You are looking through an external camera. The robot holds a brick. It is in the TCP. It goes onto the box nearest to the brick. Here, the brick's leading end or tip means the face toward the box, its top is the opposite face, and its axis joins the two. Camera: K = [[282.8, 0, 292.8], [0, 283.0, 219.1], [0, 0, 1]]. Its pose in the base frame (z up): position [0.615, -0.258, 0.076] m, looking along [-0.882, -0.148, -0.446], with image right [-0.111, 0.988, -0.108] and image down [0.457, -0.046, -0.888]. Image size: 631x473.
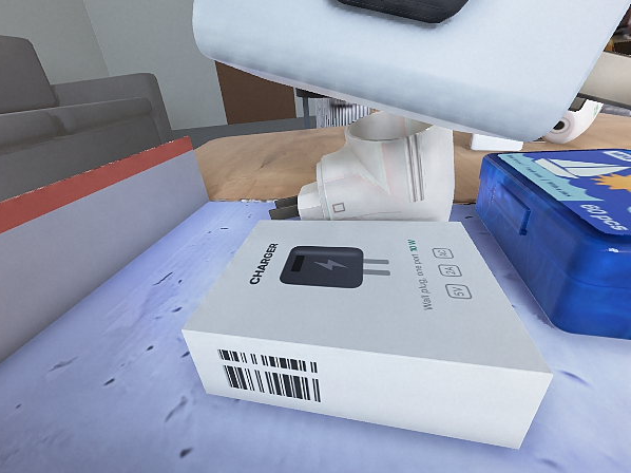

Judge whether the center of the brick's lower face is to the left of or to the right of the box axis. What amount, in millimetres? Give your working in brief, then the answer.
Leading end at (356, 101), box at (346, 265)
Gap along the axis ≈ 43.7 mm
Pushed straight on, it lands at (357, 281)
Its miss has a component of 10.9 px to the right
Scale that way ≈ 3.75 px/mm
Offset = 10.9 / 3.75 = 2.9 mm
Answer: 2.9 mm right
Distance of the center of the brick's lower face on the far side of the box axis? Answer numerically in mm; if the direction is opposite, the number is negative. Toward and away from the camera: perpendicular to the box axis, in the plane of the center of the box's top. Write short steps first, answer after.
Leading end at (356, 101), box at (346, 265)
Gap along the axis ≈ 43.7 mm
Pushed straight on, it lands at (357, 281)
Its miss has a component of 15.9 px nearer to the camera
Scale that way ≈ 2.29 px/mm
Offset = 15.9 / 2.29 = 6.9 mm
Answer: -6.9
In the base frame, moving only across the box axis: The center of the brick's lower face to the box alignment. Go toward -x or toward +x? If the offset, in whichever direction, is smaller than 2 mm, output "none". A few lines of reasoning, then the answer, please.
Move to the right ≈ -2.9 mm, along [0.06, 1.00, 0.00]
Move further from the camera ≈ 6.9 mm, along [-1.00, 0.06, 0.00]
x: -2.9 × 0.06 + 6.9 × -1.0 = -7.1 mm
Answer: -x
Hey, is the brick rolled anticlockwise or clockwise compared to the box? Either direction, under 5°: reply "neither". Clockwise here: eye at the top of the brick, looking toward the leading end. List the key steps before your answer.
Across its leading end, its midline runs from (240, 70) to (482, 135)
Matched to the box, that would run from (241, 70) to (483, 135)
So it's rolled about 0°
Answer: neither
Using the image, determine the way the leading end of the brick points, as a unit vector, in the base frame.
[0.09, -0.34, -0.94]
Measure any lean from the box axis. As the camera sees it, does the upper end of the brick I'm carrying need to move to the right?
No
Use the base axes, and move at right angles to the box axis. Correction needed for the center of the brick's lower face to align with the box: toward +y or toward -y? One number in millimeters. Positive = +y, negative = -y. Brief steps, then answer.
Move to the right ≈ -2.9 mm, along [0.06, 1.00, 0.00]
Move further from the camera ≈ 6.9 mm, along [-1.00, 0.06, 0.00]
y: -2.9 × 1.0 + 6.9 × 0.06 = -2.5 mm
Answer: -2.5
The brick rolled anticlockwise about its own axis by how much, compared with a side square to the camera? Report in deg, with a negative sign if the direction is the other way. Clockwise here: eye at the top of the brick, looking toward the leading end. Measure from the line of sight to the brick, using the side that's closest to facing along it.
-1
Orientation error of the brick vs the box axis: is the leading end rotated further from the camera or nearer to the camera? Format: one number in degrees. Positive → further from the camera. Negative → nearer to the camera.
-7
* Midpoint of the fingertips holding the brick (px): (374, 51)
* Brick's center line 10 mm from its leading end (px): (374, 42)
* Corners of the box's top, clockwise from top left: (258, 219), (461, 220), (558, 377), (178, 330)
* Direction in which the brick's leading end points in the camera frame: [-0.24, 0.89, 0.39]
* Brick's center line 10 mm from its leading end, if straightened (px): (355, 40)
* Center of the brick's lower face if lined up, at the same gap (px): (341, 99)
